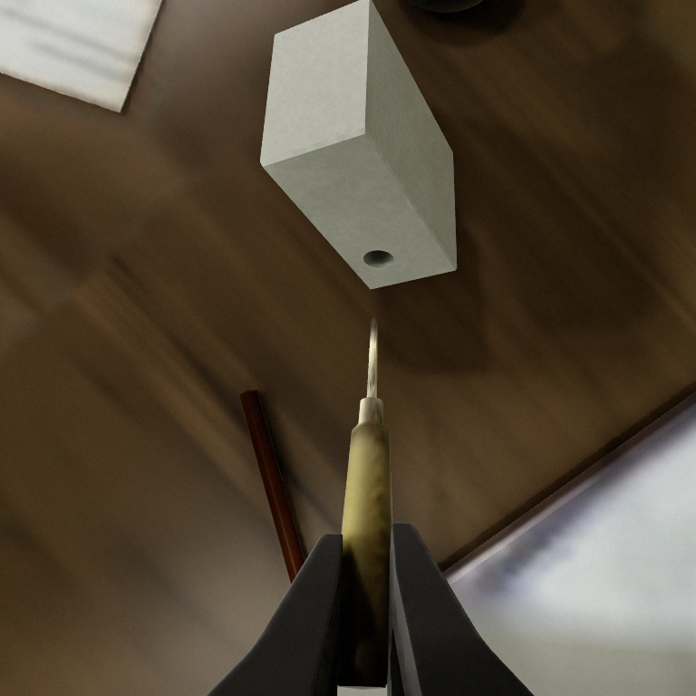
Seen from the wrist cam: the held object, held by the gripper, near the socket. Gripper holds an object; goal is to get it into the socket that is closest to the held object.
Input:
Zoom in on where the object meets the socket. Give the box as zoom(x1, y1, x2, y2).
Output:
zoom(200, 210, 520, 530)
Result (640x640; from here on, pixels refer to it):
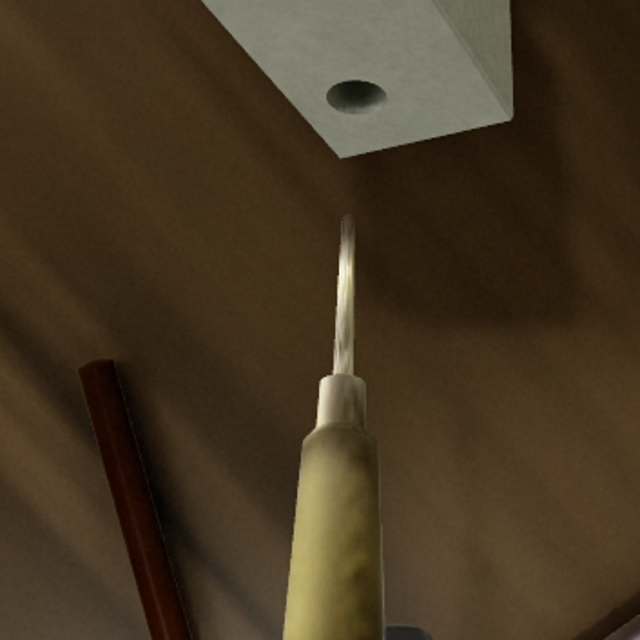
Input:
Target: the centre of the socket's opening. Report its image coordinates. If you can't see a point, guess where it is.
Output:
(356, 97)
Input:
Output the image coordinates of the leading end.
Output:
(348, 212)
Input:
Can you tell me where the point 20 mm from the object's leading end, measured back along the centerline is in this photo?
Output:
(342, 419)
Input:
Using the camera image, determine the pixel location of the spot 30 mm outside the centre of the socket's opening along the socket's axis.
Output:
(349, 407)
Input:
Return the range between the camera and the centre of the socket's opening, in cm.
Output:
13.5 cm
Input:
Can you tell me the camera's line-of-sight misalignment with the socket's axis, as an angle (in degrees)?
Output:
56
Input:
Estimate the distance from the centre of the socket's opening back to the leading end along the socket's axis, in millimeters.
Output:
9
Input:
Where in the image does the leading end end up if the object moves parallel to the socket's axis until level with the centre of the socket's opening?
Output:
(350, 130)
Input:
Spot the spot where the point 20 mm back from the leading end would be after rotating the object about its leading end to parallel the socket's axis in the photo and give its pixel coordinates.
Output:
(343, 418)
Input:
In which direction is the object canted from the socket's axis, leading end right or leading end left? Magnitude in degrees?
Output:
0°
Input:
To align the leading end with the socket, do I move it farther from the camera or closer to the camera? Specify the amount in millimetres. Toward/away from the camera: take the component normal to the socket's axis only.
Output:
6 mm closer
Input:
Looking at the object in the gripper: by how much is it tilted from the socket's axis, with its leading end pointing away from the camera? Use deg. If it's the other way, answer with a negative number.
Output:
-1
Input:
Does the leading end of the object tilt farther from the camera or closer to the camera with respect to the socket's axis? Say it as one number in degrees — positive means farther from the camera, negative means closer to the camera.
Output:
-1
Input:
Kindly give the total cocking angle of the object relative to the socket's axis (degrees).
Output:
1
